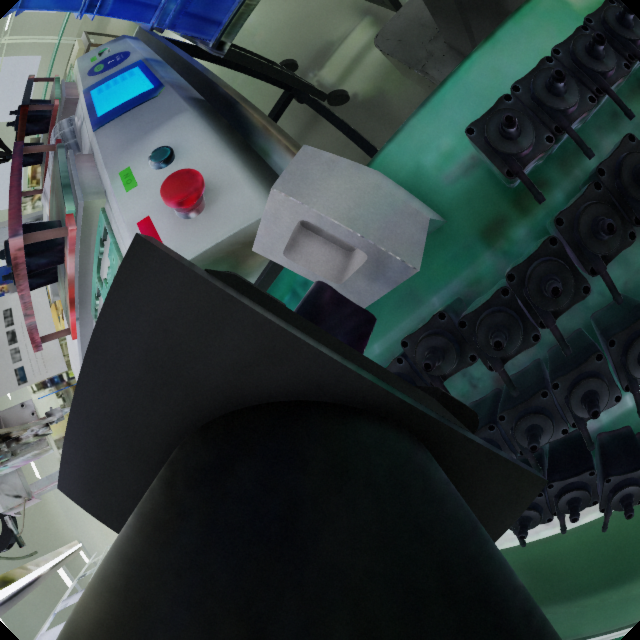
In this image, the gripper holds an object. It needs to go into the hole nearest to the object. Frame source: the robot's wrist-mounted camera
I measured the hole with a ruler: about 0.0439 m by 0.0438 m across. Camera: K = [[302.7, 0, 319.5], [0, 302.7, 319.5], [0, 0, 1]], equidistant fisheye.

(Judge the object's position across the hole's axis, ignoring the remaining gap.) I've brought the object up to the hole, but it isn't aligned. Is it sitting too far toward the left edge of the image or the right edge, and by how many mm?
The right edge, 19.6 mm
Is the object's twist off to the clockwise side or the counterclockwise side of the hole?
counterclockwise
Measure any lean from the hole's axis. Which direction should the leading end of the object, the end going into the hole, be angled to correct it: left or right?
left
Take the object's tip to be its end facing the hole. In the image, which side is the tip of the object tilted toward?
Right
